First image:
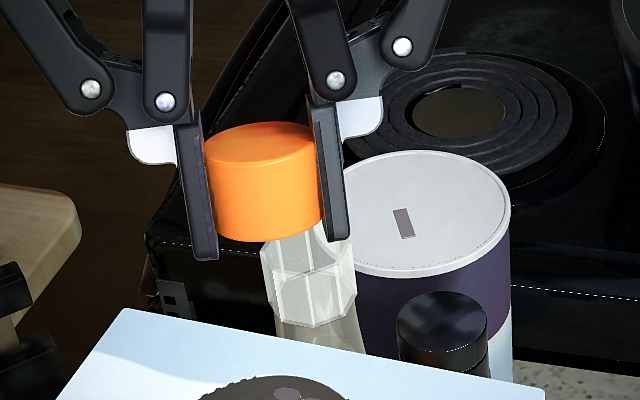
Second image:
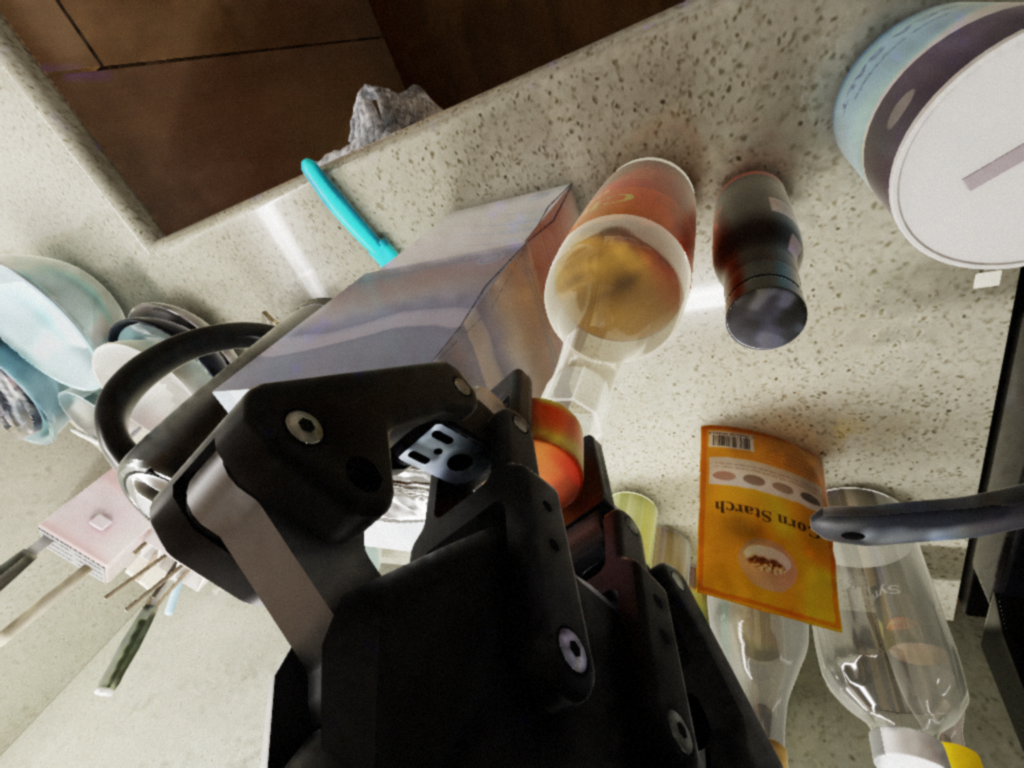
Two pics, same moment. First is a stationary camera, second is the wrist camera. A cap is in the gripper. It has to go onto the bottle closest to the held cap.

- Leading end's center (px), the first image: [269, 218]
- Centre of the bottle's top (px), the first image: [305, 247]
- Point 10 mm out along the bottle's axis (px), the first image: [300, 219]
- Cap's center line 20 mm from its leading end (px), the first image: [259, 150]
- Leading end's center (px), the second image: [537, 434]
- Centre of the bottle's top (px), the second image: [567, 423]
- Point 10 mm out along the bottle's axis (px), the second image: [560, 442]
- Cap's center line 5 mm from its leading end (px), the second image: [536, 443]
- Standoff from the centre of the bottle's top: 13.2 mm
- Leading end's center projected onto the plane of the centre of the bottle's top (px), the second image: [548, 410]
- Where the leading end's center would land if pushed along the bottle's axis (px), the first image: [275, 256]

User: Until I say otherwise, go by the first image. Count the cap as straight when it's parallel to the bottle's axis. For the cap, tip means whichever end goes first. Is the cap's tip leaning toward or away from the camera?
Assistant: It's leaning toward the camera.

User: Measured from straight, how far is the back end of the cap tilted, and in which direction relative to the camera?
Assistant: 13°, away from the camera

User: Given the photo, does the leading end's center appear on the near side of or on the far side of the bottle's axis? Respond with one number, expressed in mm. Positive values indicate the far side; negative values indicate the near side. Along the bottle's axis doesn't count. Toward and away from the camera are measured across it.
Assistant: -1.8

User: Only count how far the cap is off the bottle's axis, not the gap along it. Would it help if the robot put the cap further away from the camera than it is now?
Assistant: Yes

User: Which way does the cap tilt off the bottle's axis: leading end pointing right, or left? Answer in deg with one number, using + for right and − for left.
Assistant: -2

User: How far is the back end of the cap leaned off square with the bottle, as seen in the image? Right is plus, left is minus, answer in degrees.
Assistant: 2°
